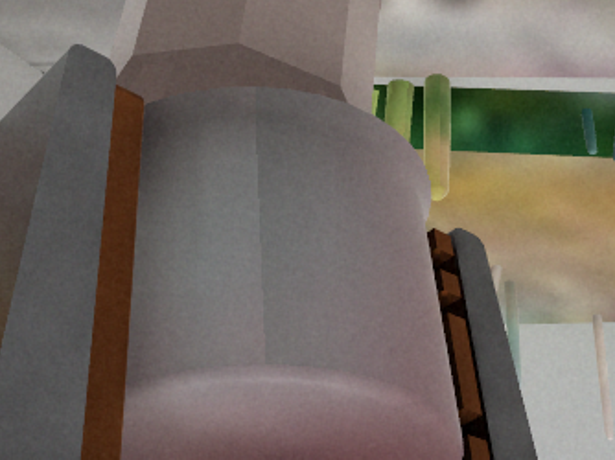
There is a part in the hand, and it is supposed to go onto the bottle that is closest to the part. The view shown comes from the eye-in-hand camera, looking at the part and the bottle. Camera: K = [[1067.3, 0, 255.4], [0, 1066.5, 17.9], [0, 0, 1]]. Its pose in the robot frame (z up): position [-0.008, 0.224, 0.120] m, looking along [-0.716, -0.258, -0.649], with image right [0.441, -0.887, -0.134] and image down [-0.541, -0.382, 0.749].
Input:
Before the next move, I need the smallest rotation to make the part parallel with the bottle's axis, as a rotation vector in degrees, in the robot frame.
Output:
[-6, -9, 0]
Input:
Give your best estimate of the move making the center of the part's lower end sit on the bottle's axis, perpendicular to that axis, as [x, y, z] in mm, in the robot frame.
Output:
[-1.1, 2.0, 0.0]
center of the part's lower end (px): (242, 212)
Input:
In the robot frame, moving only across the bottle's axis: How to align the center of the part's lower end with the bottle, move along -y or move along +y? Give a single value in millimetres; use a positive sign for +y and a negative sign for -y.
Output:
2.0
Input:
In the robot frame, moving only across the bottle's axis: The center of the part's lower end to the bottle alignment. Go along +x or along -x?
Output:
-x
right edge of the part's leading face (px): (426, 220)
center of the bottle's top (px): (230, 130)
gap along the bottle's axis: 8.2 mm
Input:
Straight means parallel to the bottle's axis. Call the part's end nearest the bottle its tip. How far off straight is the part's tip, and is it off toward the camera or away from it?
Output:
6°, away from the camera
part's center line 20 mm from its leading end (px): (249, 448)
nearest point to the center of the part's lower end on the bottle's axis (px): (216, 210)
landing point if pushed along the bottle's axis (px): (255, 133)
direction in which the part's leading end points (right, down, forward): [-0.03, -0.70, 0.72]
